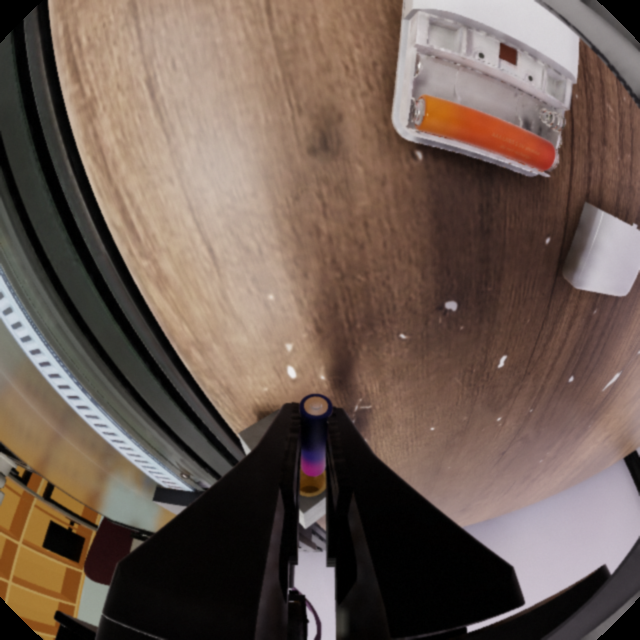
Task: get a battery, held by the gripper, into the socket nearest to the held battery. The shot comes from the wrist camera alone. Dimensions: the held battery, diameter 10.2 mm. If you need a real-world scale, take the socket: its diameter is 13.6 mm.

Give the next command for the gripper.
Shift the battery 0.0018 m to the left and 0.0021 m toward the viewer. Then push it straight in.

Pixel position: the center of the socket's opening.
(309,479)

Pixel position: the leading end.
(313,466)

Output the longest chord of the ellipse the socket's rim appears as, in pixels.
31 px

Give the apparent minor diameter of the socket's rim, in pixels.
27 px

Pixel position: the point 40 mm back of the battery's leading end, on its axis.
(315,412)

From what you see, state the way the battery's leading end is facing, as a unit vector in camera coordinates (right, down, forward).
[-0.04, 0.81, 0.59]

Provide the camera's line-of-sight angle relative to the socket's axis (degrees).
22°

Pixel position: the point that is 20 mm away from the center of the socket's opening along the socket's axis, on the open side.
(308,460)

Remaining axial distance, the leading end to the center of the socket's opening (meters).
0.0097 m

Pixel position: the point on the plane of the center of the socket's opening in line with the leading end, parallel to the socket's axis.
(313,474)

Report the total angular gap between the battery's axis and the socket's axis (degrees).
1°
